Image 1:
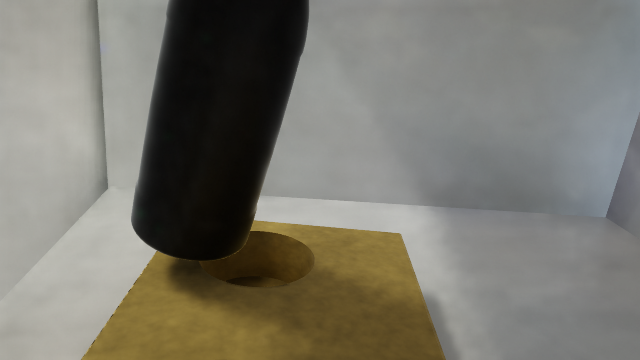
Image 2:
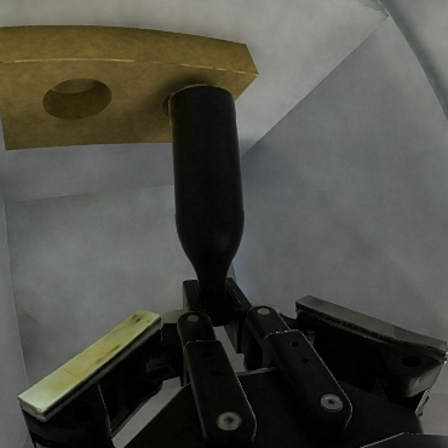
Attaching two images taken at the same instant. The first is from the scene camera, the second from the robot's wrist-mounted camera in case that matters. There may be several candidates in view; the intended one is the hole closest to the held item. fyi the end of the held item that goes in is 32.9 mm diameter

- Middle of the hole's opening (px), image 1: (257, 256)
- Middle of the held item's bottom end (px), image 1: (190, 230)
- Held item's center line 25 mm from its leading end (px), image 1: (208, 151)
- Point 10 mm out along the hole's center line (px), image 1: (259, 226)
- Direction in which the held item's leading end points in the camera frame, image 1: [-0.30, 0.87, 0.39]
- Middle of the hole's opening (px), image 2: (192, 102)
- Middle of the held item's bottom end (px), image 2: (200, 97)
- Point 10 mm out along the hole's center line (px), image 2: (196, 117)
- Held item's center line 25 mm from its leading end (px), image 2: (205, 146)
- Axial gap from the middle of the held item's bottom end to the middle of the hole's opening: 10 mm
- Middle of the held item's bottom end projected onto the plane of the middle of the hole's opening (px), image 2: (195, 81)
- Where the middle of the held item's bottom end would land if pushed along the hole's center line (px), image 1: (190, 261)
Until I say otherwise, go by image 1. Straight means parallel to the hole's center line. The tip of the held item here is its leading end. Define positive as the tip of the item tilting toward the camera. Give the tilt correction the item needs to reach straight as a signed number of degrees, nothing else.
6.2
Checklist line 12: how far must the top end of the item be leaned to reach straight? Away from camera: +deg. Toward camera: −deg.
6.2°
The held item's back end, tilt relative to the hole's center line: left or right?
Right
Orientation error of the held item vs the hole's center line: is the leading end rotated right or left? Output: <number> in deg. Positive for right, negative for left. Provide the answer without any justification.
-11.1
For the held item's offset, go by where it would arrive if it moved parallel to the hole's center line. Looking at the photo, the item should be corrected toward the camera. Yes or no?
No
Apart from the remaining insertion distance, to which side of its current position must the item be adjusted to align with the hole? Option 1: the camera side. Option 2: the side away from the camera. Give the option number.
2
